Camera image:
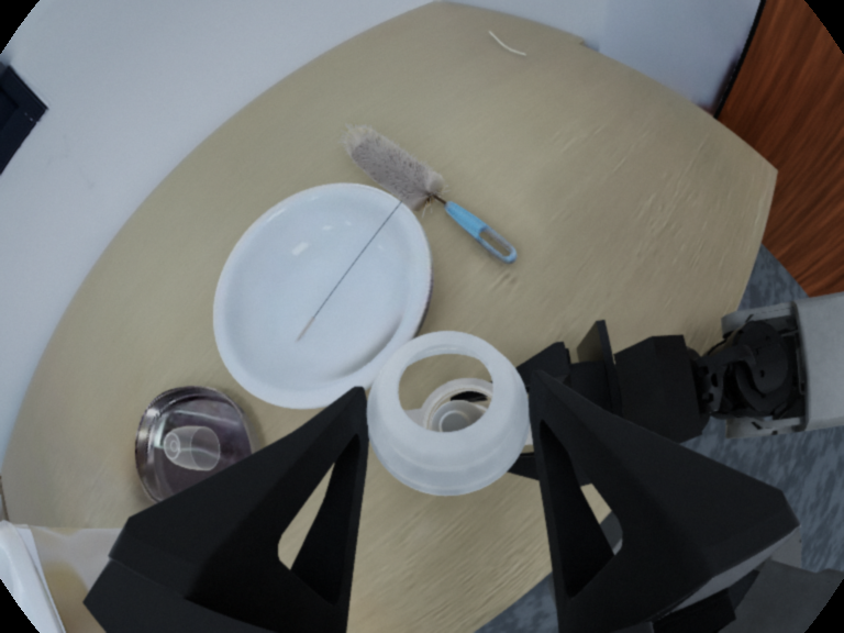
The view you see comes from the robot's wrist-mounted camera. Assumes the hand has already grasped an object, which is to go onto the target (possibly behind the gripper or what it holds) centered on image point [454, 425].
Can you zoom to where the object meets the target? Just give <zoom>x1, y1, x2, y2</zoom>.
<zoom>370, 280, 620, 530</zoom>
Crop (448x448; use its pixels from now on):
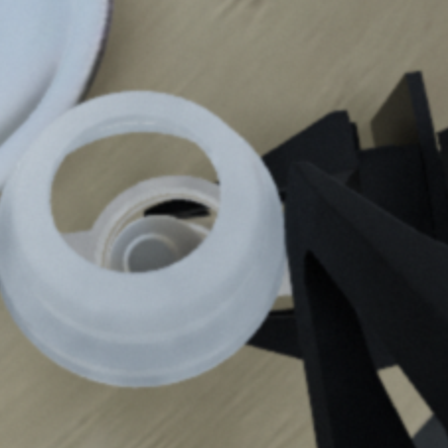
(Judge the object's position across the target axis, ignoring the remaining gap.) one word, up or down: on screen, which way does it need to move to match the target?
down
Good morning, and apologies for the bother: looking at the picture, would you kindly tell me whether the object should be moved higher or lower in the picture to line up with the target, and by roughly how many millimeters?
Lower, by 2.4 mm
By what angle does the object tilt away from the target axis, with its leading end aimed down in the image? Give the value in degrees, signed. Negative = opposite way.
16
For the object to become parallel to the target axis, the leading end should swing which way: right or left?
Right
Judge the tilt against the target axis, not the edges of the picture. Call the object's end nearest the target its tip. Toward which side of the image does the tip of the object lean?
Left
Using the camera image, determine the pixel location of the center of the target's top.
(150, 261)
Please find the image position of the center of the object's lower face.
(139, 243)
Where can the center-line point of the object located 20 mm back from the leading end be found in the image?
(136, 199)
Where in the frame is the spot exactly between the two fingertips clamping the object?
(138, 207)
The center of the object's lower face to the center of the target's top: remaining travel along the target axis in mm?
Hard to tell when looking along the axis: roughly 13 to 27 mm. A side view would help.
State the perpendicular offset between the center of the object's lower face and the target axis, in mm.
2.5 mm
